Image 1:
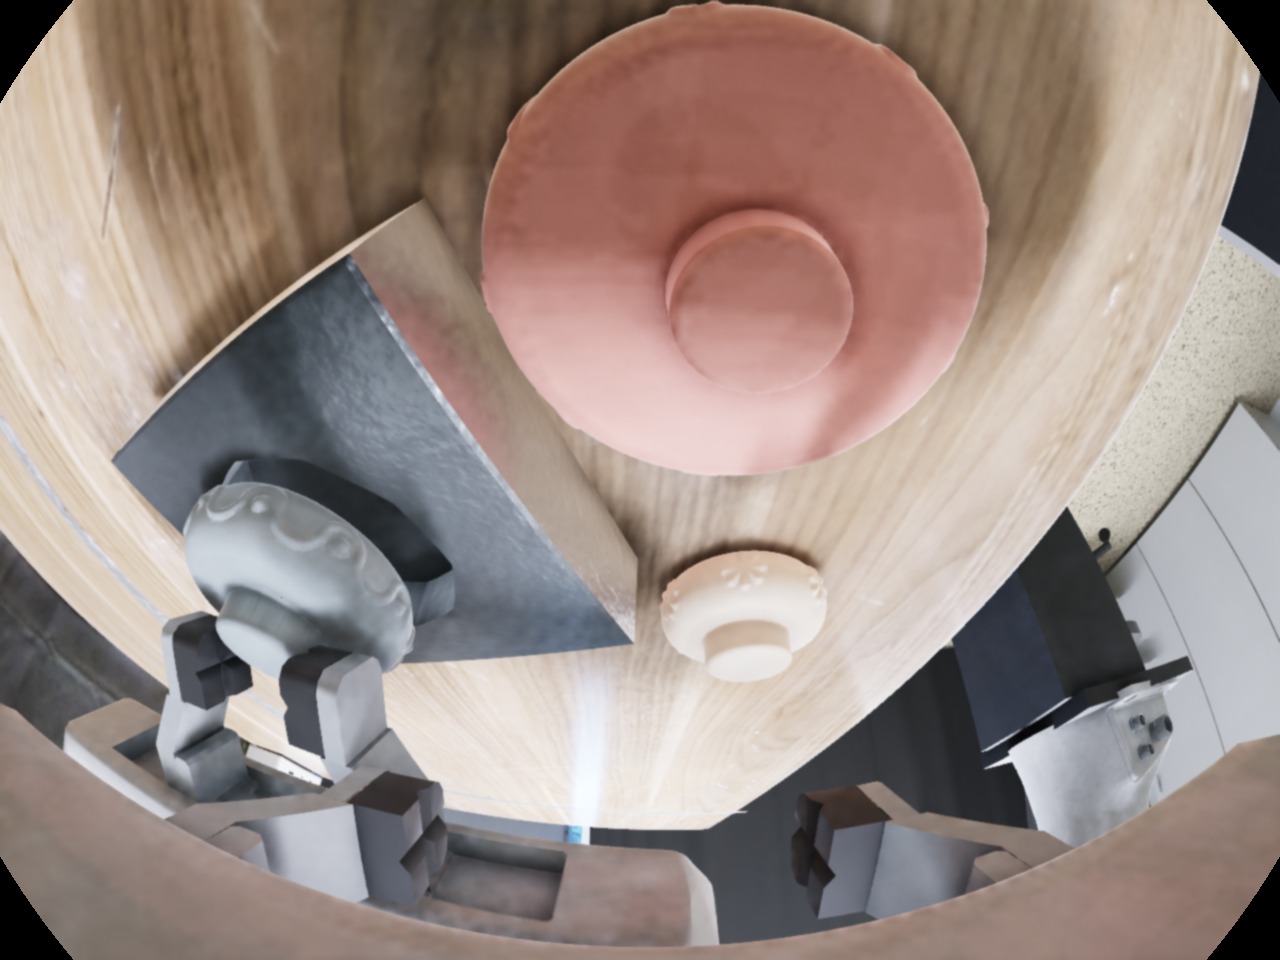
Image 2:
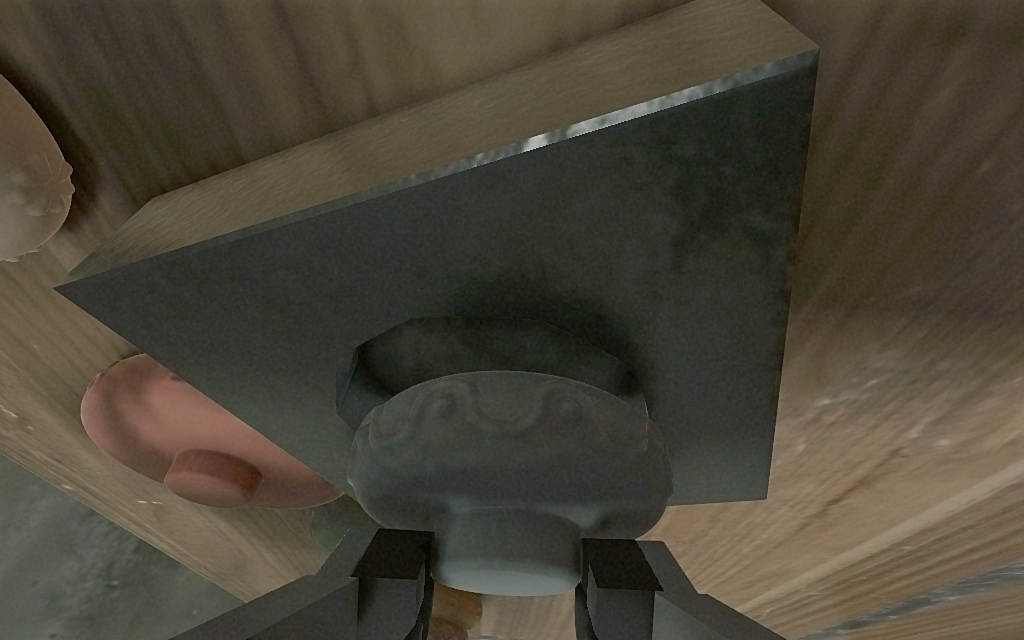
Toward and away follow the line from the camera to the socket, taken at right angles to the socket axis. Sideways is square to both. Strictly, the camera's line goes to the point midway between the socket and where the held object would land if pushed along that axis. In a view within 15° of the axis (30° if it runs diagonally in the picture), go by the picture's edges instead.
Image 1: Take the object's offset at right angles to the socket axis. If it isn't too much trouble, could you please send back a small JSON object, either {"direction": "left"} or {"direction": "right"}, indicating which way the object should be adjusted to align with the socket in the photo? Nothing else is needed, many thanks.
{"direction": "right"}
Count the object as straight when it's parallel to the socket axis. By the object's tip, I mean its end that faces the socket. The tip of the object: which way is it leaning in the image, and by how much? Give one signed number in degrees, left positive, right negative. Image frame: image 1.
-3°
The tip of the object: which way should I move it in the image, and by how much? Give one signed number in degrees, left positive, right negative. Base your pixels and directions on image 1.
3°
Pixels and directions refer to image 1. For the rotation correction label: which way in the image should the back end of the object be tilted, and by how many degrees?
Right, 3°
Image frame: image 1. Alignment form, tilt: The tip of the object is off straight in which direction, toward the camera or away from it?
The tip is off straight by 2° away from the camera.
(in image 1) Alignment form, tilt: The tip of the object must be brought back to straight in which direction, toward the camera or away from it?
The tip must be brought back 2° toward the camera.
